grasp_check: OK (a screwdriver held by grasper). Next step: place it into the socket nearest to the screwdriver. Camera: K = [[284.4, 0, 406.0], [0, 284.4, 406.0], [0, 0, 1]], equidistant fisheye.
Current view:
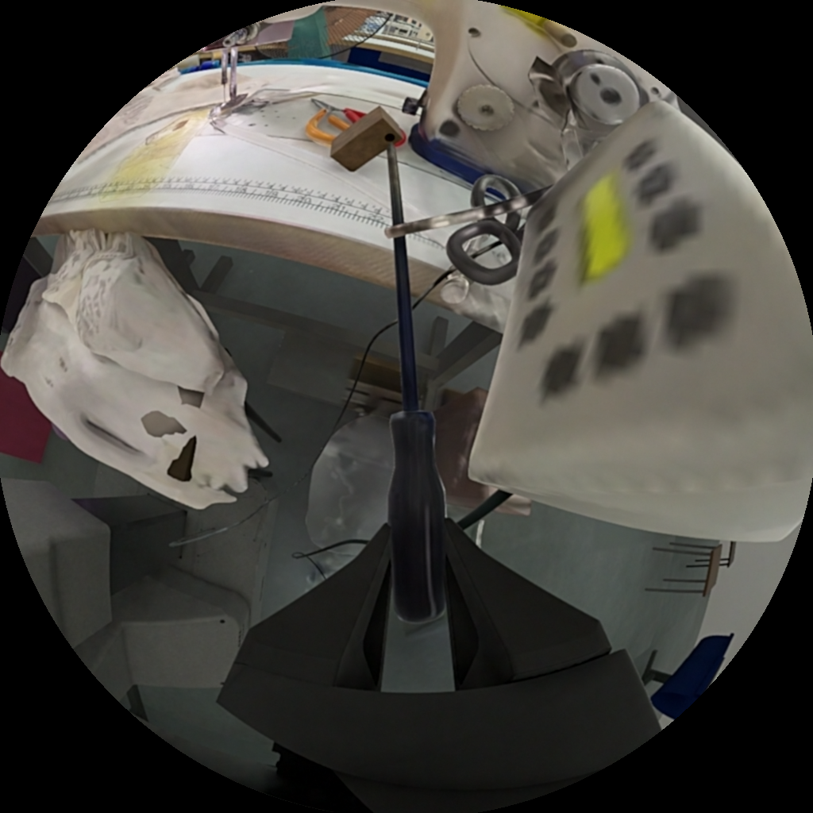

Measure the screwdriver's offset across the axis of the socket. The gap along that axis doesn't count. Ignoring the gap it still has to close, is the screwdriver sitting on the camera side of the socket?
No

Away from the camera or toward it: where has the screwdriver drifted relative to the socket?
Away from it

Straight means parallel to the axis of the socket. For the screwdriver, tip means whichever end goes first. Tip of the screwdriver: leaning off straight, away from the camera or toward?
Toward

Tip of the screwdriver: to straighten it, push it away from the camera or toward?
Away

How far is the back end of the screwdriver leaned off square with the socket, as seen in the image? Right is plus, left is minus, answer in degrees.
-4°

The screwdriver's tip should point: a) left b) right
a

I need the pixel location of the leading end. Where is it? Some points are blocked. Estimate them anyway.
[390, 143]

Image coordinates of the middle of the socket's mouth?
[389, 137]

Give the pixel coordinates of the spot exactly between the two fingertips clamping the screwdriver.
[417, 532]

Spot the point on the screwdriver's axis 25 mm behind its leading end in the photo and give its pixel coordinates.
[391, 159]

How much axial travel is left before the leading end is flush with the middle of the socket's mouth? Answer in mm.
3 mm

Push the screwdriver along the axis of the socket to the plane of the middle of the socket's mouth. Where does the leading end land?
[390, 141]

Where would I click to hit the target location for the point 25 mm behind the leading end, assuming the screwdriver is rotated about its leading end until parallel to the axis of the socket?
[394, 157]
